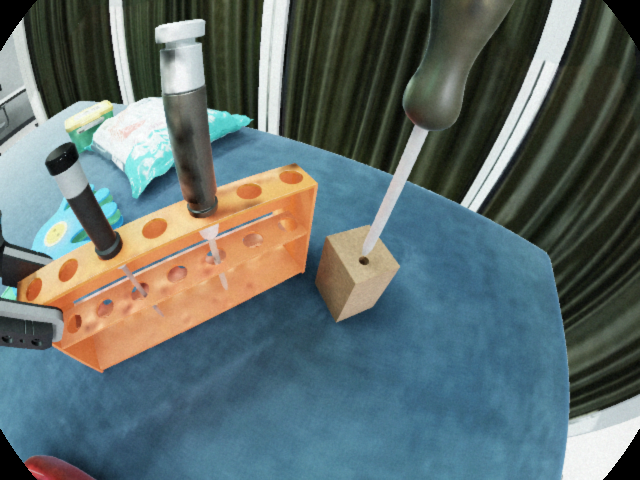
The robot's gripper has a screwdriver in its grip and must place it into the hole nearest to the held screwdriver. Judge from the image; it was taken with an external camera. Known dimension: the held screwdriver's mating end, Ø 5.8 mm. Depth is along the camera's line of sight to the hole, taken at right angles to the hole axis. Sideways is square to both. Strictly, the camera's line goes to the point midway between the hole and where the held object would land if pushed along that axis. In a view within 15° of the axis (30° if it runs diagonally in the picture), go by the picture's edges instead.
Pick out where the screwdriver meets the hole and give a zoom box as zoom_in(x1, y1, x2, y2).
zoom_in(320, 190, 420, 290)
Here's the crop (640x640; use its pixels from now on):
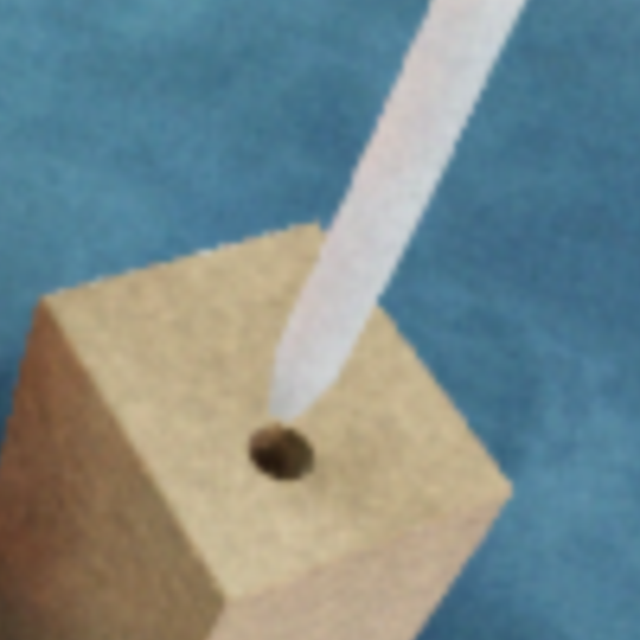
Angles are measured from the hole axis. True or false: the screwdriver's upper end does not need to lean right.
true
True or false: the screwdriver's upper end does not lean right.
false
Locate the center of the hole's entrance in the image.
[281, 453]
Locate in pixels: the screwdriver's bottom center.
[283, 409]
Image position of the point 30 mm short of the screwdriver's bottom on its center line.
[403, 161]
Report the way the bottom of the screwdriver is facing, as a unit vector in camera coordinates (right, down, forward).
[-0.17, 0.65, 0.74]
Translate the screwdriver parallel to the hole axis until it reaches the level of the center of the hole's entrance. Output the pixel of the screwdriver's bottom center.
[264, 450]
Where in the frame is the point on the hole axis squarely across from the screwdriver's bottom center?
[300, 411]
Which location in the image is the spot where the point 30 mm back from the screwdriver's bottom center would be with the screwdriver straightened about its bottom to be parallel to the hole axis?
[391, 162]
